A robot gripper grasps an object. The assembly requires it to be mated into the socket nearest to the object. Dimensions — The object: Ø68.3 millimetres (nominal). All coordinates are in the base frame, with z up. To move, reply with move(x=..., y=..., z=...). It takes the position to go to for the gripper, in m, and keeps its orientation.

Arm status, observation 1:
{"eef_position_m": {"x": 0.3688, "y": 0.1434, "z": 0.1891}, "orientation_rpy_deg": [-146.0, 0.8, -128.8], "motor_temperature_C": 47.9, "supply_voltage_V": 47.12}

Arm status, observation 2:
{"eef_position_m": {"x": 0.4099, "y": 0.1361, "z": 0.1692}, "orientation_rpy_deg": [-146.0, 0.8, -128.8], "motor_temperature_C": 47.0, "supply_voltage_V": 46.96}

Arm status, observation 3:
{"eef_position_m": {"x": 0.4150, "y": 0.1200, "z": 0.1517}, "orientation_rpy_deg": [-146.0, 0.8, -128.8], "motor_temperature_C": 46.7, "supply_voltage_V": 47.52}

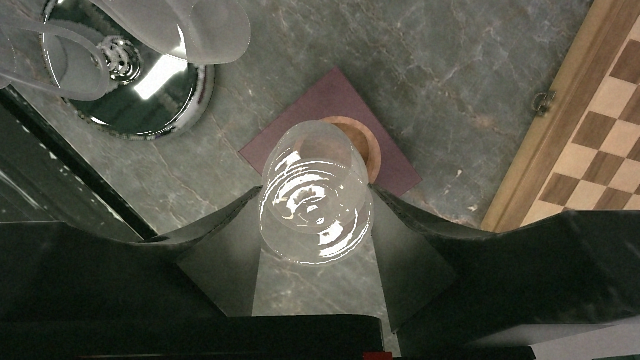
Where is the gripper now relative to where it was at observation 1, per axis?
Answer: {"x": 0.0462, "y": -0.0234, "z": -0.0374}

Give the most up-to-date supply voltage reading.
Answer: 47.52 V

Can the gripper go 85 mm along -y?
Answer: move(x=0.4150, y=0.0350, z=0.1517)
